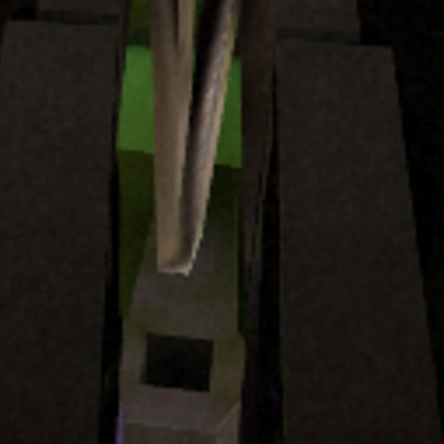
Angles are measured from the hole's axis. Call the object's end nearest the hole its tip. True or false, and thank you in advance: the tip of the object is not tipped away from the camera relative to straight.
False
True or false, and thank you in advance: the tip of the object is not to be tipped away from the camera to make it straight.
True
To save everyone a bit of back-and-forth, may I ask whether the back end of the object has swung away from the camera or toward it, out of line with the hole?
Toward
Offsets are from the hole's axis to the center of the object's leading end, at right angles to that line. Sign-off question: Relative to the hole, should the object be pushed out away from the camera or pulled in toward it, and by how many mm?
Out away from the camera, 1.5 mm
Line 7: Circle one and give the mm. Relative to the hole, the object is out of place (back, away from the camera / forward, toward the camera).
Forward, toward the camera, 1.5 mm
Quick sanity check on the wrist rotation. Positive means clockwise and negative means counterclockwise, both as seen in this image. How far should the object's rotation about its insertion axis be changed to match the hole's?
-10°
